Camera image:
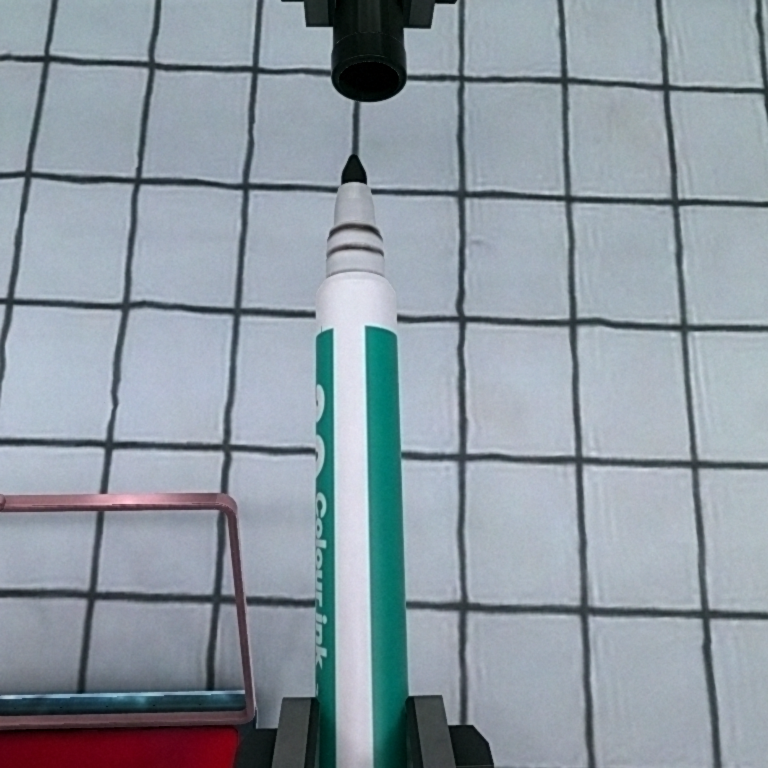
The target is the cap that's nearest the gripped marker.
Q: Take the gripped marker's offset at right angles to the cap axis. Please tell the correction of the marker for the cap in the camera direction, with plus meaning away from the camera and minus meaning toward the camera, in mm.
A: -3.6 mm
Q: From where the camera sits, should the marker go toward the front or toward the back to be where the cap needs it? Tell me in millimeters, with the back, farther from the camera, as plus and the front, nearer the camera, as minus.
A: -3.6 mm
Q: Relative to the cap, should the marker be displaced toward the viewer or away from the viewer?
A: Toward the viewer
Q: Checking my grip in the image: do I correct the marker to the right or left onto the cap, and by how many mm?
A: Right, 3.5 mm
